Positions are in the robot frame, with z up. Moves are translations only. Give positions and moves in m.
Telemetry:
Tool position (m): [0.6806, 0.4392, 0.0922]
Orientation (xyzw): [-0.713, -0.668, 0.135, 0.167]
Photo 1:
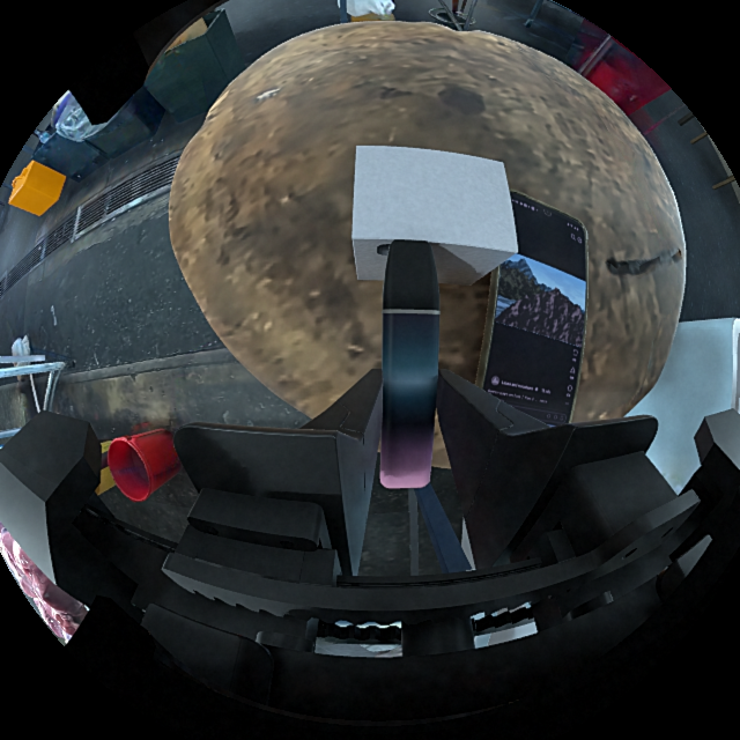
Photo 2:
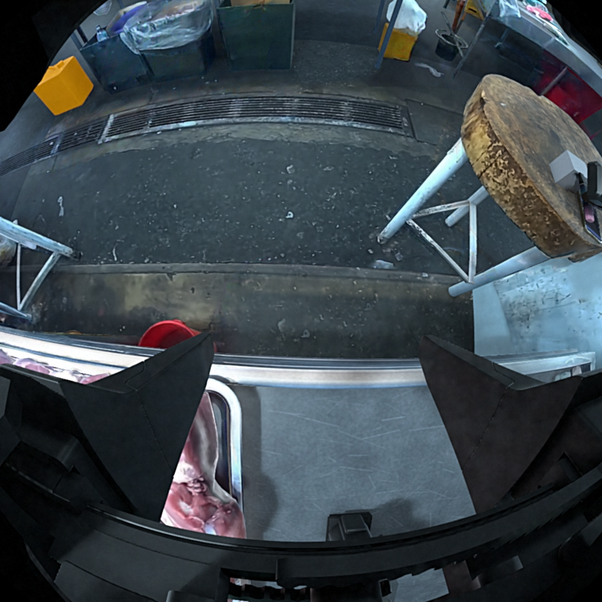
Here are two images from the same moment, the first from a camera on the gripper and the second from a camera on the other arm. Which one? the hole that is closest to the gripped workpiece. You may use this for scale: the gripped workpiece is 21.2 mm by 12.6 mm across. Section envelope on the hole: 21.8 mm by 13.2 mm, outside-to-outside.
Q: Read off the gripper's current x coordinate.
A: 0.6806
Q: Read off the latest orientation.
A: [-0.713, -0.668, 0.135, 0.167]
